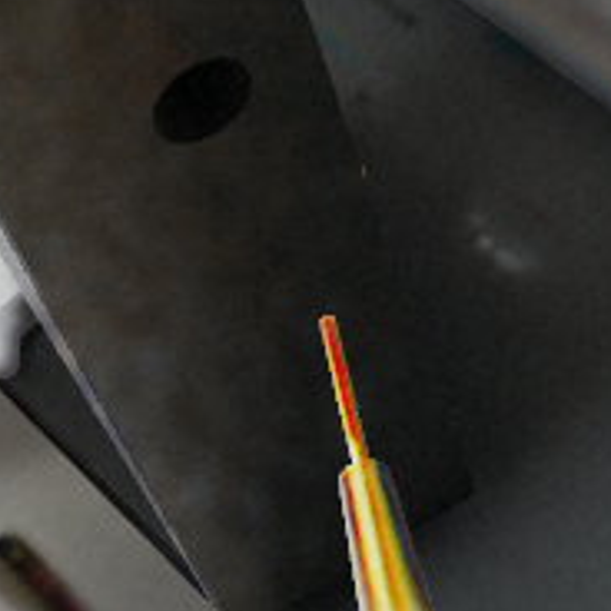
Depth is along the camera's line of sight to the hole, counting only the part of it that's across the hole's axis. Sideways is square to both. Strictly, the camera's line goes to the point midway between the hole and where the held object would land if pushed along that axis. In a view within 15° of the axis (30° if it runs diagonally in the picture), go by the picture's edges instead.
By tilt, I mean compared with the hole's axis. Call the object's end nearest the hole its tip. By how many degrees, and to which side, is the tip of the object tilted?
15° to the right

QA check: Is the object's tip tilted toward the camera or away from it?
The tip is tilted 12° away from the camera.

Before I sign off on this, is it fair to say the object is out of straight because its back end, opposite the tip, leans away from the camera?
No

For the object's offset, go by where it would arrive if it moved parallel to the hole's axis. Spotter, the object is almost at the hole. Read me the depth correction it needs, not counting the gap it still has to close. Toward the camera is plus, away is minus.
+8 mm

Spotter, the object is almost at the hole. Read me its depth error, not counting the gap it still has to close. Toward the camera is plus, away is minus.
-8 mm
